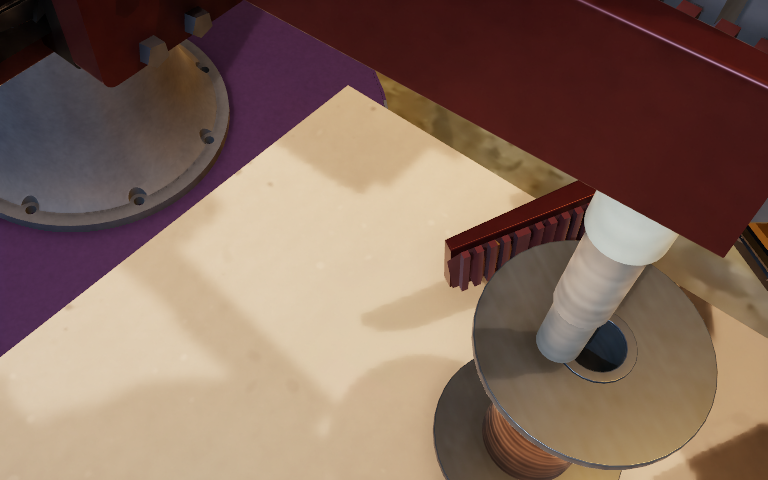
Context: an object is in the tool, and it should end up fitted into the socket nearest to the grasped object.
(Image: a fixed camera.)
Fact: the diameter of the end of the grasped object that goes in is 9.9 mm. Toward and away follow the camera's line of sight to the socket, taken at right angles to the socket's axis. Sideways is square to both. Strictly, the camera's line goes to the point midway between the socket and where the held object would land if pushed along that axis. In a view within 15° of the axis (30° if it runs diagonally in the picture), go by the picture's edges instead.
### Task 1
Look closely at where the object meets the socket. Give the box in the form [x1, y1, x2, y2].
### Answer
[470, 200, 750, 480]
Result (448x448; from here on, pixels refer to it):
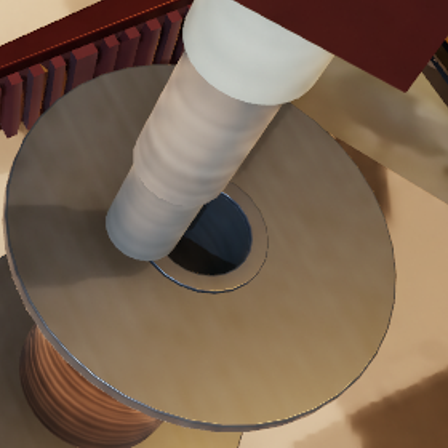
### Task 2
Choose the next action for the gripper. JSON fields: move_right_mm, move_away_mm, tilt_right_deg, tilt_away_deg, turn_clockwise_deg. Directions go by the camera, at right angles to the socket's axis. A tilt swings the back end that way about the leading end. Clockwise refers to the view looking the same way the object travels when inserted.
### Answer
{"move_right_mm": 6.7, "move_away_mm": 7.6, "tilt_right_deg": 1, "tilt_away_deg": 0, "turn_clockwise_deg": 0}
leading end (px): (140, 230)
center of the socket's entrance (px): (202, 228)
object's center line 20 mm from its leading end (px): (183, 159)
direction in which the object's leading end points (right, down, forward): [-0.08, 0.55, 0.83]
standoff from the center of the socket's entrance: 2.9 mm
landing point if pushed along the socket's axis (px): (134, 239)
